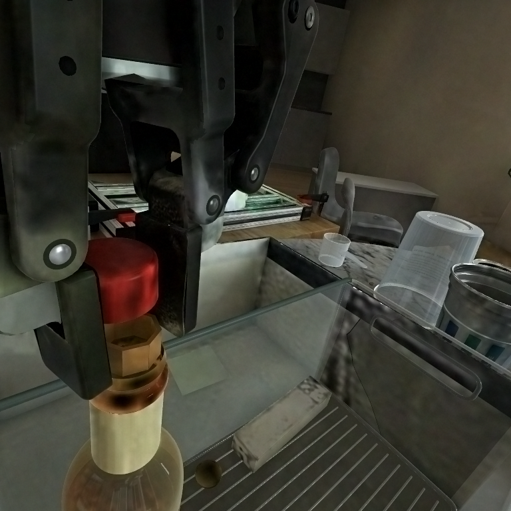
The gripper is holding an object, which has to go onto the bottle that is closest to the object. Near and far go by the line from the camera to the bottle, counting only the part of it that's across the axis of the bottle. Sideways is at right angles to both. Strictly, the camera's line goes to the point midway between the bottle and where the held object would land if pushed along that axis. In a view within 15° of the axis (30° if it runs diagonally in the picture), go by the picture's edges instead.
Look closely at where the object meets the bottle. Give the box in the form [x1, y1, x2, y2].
[30, 220, 210, 400]
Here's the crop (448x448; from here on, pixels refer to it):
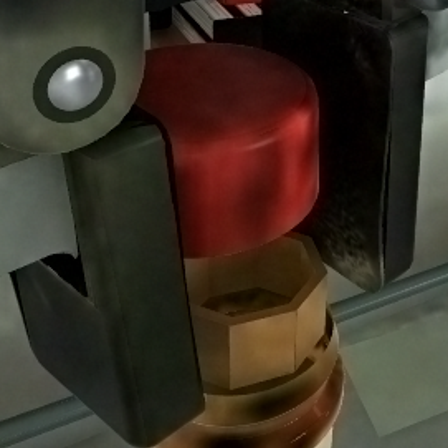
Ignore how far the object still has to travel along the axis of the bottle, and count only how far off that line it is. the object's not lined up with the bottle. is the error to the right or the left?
to the left
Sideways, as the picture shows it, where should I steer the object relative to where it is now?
Further right
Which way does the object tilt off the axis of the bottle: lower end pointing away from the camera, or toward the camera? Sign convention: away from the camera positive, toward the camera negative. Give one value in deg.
1
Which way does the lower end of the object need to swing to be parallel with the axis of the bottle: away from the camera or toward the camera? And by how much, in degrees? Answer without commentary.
Toward, 1°
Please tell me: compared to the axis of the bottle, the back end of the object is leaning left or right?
Left
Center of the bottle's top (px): (245, 269)
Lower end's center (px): (209, 190)
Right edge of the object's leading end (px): (319, 181)
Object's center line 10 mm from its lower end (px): (203, 116)
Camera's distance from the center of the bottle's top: 11.2 cm
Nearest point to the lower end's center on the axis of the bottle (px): (245, 188)
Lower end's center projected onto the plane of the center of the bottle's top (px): (211, 272)
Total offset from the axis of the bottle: 3.9 mm
